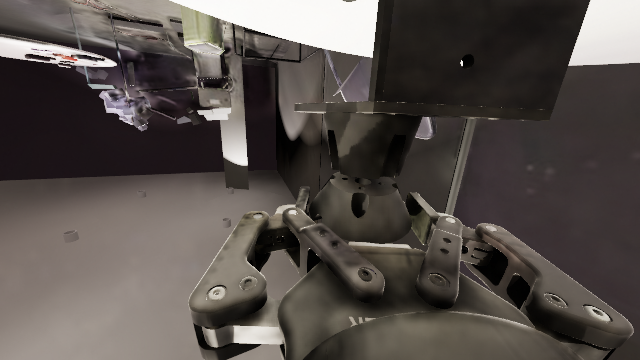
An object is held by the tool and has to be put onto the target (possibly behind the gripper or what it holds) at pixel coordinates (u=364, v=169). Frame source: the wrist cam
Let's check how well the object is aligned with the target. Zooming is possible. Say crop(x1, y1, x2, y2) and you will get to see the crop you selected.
crop(300, 130, 440, 270)
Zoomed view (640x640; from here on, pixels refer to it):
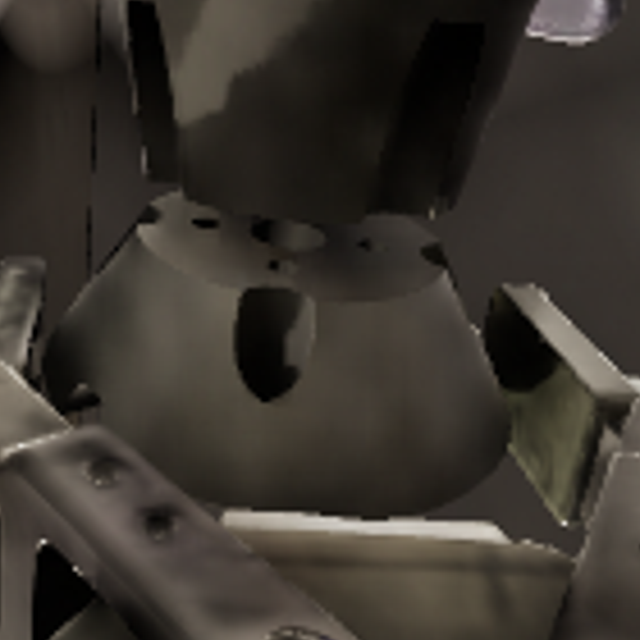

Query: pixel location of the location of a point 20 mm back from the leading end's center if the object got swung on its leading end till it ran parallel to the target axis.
(275, 353)

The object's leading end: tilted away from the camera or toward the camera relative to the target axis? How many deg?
toward, 5°

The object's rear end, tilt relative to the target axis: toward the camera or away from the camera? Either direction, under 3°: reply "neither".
away

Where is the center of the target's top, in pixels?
(296, 181)

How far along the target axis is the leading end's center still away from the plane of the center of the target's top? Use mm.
7.7 mm

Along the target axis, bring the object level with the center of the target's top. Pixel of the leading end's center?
(293, 186)

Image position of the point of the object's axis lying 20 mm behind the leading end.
(272, 347)

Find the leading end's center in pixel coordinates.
(287, 234)

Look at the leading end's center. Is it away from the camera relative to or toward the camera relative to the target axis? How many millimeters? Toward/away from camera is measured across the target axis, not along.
Can't tell exactly from this view: probably between 13.0 mm toward and 1.0 mm away. I'd look again from closer, or from another side.
